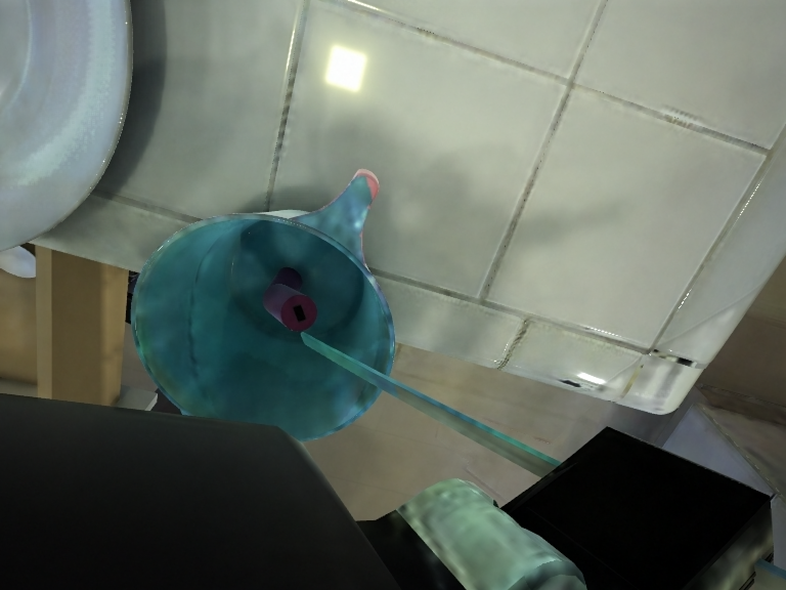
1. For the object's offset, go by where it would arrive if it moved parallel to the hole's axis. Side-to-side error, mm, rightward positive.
-0.8 mm
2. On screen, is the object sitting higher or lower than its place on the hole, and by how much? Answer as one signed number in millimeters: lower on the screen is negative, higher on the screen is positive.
-7.6 mm
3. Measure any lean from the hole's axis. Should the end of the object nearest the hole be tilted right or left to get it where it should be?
right
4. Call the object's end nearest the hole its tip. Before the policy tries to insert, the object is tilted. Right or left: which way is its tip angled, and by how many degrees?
Left, 6 degrees
